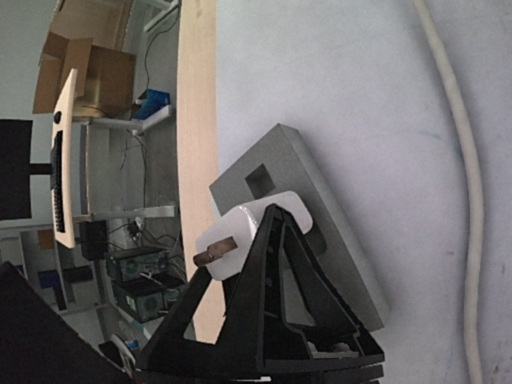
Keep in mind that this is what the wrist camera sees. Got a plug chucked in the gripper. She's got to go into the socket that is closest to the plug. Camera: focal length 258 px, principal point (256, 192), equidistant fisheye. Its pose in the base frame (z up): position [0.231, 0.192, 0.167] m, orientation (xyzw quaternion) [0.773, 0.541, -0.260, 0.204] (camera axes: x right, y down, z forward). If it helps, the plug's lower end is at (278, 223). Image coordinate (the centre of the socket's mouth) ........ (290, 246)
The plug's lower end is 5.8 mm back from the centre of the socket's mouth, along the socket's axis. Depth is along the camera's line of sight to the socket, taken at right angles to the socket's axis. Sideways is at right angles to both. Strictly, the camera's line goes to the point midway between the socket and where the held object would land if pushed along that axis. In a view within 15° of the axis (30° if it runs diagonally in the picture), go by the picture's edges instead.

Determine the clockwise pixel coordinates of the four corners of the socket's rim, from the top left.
(257, 241), (309, 209), (330, 251), (273, 277)

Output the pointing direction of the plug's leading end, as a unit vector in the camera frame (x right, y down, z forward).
[0.59, -0.14, 0.80]

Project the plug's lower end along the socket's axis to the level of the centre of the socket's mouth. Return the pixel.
(283, 222)

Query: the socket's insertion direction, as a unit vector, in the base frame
[0.00, 0.00, -1.00]

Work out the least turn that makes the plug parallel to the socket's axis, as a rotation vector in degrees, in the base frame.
[0, -6, 0]

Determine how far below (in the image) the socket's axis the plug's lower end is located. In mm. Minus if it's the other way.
-16.3

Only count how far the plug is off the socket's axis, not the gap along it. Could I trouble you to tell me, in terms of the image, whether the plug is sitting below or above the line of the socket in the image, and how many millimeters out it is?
Above, 16.3 mm

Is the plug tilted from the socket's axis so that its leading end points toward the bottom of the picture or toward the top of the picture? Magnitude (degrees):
Up, 6 degrees

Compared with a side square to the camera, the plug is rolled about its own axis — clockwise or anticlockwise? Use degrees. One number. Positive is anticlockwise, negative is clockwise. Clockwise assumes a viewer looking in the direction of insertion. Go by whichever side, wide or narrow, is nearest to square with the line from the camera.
6

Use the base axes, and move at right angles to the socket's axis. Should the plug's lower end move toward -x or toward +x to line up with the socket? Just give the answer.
+x
